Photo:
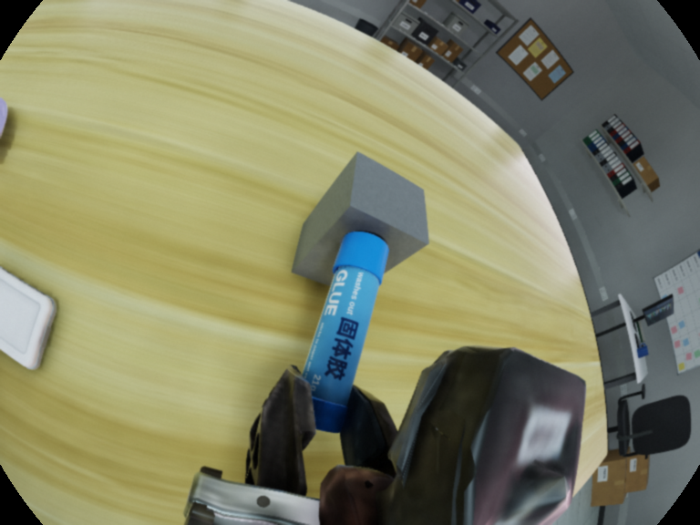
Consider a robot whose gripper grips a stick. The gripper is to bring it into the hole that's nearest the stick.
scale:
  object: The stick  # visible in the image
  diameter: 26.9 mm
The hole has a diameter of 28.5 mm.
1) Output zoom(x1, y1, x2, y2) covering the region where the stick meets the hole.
zoom(210, 160, 480, 430)
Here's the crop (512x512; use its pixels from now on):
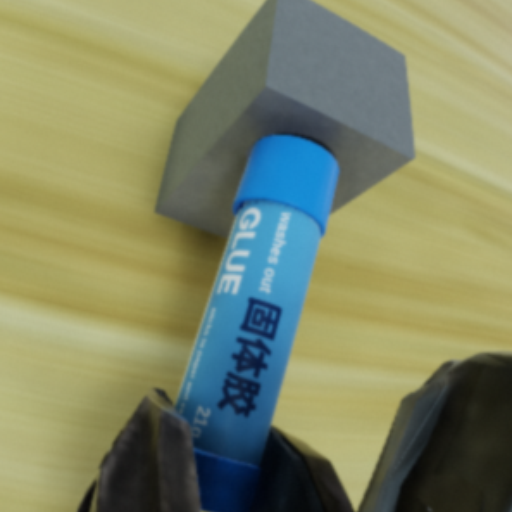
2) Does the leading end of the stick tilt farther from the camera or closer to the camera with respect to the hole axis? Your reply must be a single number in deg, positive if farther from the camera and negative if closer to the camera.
-4
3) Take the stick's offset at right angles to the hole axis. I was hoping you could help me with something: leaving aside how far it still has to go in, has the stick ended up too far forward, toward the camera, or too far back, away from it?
forward
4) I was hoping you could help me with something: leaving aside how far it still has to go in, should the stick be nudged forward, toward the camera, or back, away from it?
back
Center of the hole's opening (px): x=291, y=161
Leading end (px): x=295, y=160
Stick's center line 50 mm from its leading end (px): x=248, y=322
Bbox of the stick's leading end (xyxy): [252, 133, 339, 184]
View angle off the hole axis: 54°
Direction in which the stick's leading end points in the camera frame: [0.27, -0.85, 0.45]
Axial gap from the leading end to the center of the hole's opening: 5.7 mm
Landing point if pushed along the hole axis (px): x=296, y=145
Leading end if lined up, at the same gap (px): x=289, y=176
